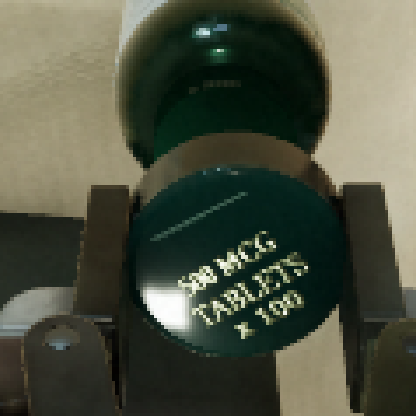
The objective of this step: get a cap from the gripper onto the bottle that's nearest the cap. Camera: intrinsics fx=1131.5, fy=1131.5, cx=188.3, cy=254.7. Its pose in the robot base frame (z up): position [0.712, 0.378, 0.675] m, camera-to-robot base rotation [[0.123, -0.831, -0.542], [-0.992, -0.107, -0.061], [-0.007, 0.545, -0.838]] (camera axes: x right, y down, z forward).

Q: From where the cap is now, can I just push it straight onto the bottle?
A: Not yet. Move the cap 1.1 mm left and 2.8 mm away from the camera. Then slide it straight on.

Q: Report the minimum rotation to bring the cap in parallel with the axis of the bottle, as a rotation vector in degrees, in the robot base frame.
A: [0, -1, 0]

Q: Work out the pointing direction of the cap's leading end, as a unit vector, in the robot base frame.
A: [-0.01, -0.01, -1.00]

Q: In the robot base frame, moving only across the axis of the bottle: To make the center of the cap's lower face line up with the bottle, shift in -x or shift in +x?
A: -x

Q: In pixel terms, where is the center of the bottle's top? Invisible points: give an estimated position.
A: (225, 152)

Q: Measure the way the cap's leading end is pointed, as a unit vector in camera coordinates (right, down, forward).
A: [0.01, -0.54, 0.84]

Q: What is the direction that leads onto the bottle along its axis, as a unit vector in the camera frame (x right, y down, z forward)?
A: [0.01, -0.55, 0.84]

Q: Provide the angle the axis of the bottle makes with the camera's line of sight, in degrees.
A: 28

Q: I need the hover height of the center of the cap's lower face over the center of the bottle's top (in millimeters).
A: 35.0

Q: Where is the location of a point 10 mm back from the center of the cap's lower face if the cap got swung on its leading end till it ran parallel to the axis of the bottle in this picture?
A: (236, 258)

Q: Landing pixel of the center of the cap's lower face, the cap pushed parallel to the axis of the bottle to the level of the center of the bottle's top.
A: (230, 140)

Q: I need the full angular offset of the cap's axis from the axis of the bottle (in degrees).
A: 1
